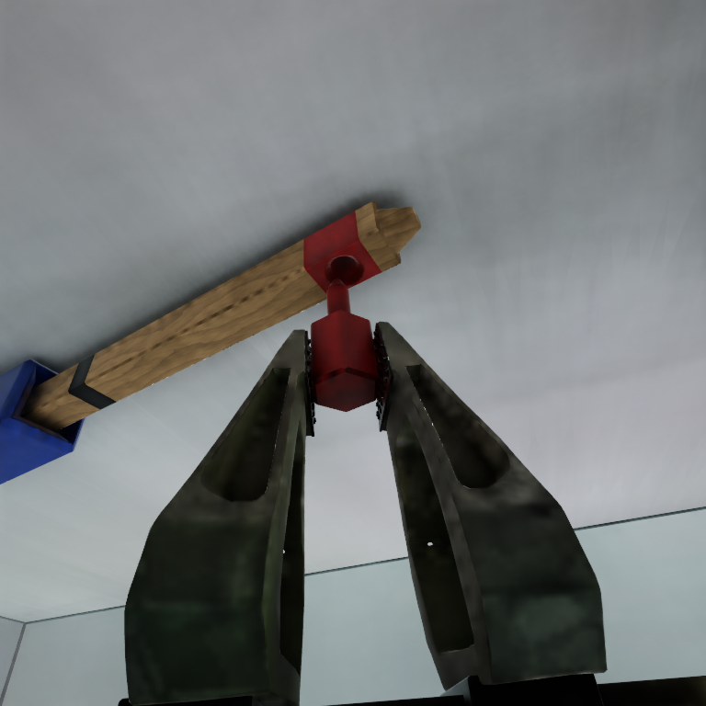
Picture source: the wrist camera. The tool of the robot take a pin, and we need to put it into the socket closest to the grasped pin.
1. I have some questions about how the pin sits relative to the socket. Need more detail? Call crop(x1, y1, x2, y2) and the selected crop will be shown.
crop(260, 250, 380, 370)
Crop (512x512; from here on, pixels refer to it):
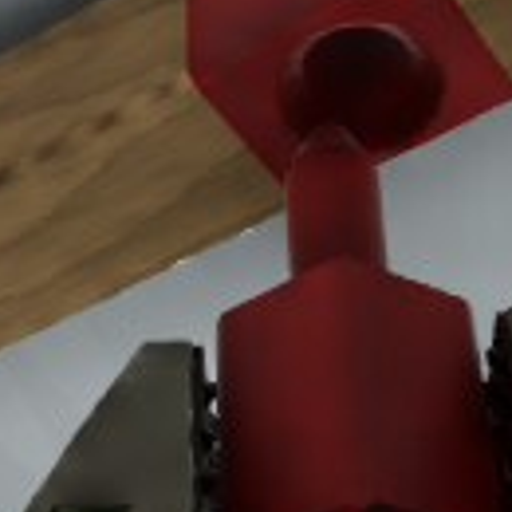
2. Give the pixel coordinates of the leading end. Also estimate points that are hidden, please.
(328, 137)
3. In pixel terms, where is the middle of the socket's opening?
(359, 89)
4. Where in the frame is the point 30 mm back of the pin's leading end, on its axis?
(352, 439)
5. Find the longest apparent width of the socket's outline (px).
154 px
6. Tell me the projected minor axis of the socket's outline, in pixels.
119 px
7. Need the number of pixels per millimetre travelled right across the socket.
13.4
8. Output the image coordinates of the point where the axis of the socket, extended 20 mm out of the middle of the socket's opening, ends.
(375, 279)
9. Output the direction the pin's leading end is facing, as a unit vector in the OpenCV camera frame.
[-0.07, -0.75, 0.66]
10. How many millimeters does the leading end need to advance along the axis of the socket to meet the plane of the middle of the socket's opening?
2.5 mm
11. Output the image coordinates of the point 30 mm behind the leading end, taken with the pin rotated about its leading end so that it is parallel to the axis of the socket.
(350, 443)
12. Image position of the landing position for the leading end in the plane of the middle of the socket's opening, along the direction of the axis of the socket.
(327, 115)
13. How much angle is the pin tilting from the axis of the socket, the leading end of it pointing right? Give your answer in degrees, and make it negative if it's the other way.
0
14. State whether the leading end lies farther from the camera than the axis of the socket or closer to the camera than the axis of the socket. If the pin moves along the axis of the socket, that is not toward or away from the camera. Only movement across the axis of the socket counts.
Farther
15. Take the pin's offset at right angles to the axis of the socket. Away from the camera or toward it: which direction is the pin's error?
Away from the camera.
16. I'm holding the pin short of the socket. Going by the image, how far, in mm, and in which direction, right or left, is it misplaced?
2.6 mm, left
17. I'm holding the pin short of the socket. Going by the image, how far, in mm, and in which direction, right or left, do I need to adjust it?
2.6 mm, right
